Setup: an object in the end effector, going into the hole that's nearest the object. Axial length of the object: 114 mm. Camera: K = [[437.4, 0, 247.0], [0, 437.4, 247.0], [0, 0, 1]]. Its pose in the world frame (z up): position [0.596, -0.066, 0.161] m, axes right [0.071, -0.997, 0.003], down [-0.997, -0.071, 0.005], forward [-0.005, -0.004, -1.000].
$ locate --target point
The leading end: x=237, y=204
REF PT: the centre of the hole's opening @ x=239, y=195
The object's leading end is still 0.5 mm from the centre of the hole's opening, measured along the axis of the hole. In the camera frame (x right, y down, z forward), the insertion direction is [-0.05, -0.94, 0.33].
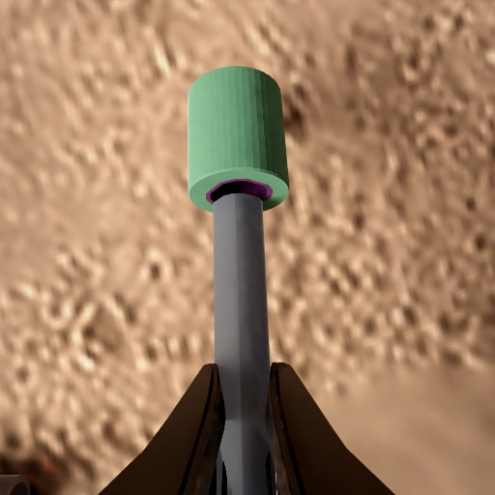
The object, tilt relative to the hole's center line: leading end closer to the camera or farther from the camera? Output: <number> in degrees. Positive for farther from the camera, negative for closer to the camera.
-1

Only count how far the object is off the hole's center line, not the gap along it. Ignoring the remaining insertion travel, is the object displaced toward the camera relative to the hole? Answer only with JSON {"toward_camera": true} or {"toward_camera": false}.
{"toward_camera": false}

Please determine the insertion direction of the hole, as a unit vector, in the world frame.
[0.93, 0.11, -0.34]

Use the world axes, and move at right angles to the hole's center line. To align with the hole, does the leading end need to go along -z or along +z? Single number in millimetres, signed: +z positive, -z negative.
3.8

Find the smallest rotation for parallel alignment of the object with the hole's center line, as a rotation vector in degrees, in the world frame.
[0, 1, 1]

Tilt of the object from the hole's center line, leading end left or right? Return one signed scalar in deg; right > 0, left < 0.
1

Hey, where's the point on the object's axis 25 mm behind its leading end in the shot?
x=240, y=302

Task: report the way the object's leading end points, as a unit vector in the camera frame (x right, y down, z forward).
[-0.03, -0.95, 0.32]

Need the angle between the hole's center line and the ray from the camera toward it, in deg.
64

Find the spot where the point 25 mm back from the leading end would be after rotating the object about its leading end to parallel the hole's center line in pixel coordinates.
x=241, y=302

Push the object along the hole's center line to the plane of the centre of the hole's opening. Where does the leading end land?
x=237, y=202
